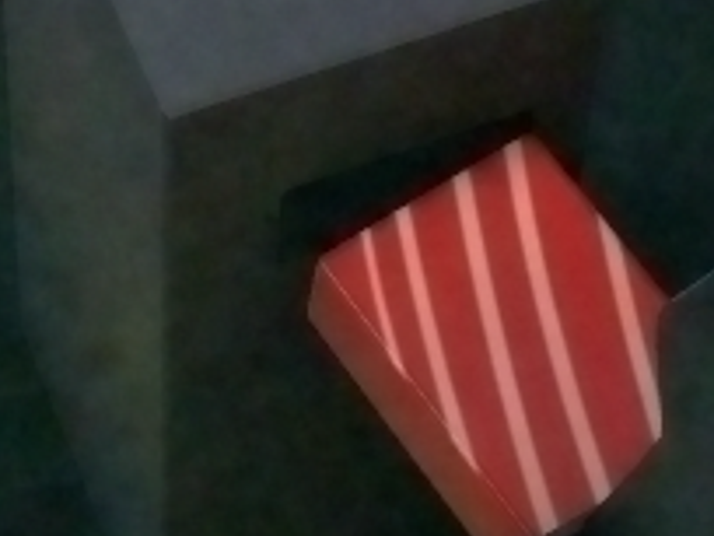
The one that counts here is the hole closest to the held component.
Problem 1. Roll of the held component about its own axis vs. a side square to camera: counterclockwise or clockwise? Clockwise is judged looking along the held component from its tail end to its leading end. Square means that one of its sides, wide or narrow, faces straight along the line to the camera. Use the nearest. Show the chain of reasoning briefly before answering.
Across its leading end, its midline runs from [307, 285] to [523, 155]
Square to the camera, that would run from [311, 305] to [522, 134]
So it's rolled about 23° clockwise
=> clockwise
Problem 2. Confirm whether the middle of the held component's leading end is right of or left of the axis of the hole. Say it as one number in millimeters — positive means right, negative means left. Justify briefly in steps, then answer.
Leading end at [417, 219], hole at [406, 186]
Gap along the axis ≈ 3.8 mm
Pushed straight in, it lands at [401, 187]
Its miss has a component of 5.1 px left
Scale that way ≈ 10.8 px/mm
Offset = 5.1 / 10.8 = 0.5 mm
=> -0.5
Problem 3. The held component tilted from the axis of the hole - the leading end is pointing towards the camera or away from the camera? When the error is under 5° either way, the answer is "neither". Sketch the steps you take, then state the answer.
If it were straight, the held component would be seen about 59° from end-on
It's seen about 70° from end-on
Its tail end leans 70 - 59 = 11° away from the camera, so its leading end points towards the camera
=> towards
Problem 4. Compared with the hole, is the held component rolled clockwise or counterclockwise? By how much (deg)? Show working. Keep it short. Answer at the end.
Across its leading end, its midline runs from [307, 285] to [523, 155]
Matched to the hole, that would run from [307, 285] to [523, 155]
So it's rolled about 0°
=> 0°
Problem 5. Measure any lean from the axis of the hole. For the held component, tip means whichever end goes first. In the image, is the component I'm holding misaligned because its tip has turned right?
No
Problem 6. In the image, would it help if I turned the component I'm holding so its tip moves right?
Yes
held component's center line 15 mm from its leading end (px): [513, 342]
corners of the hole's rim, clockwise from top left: [280, 192], [534, 107], [524, 180], [277, 265]
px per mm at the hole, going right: 10.8
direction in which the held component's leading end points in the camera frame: [-0.61, -0.66, 0.44]
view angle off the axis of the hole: 59°
